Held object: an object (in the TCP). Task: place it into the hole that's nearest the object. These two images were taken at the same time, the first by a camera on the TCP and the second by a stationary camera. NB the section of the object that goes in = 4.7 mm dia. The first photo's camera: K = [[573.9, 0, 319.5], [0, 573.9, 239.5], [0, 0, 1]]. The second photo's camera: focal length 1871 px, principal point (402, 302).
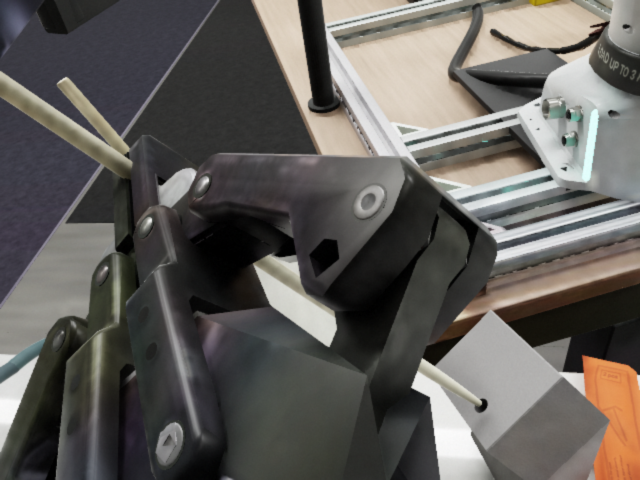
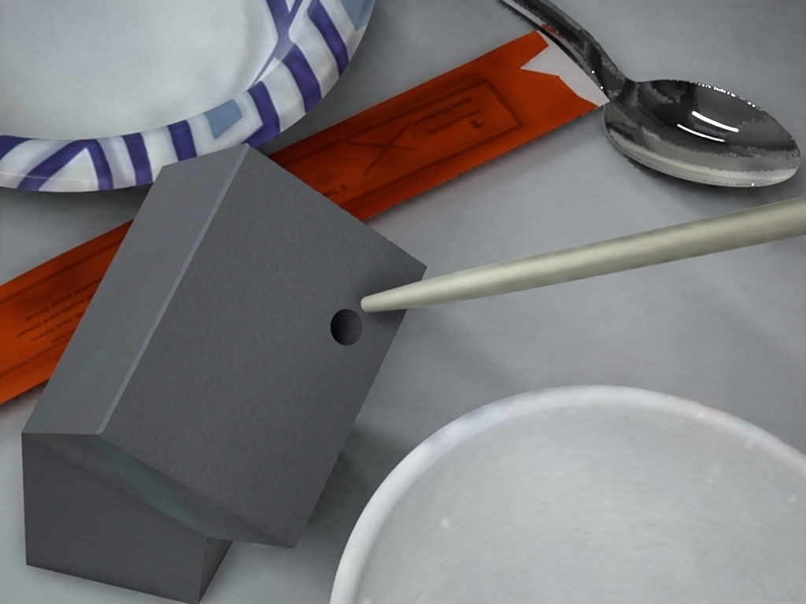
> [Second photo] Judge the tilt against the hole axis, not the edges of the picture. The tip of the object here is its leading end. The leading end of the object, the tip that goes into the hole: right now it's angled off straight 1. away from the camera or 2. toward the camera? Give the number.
2

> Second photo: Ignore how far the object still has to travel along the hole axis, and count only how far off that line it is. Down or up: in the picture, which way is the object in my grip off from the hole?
up

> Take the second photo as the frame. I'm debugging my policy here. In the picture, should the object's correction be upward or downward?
Downward

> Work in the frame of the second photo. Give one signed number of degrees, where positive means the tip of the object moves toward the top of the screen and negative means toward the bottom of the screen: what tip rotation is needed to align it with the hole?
3.8

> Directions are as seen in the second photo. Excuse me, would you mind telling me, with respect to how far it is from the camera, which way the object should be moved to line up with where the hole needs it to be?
Nearer the camera

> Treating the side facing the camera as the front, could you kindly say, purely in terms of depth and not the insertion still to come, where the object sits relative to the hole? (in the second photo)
Behind it
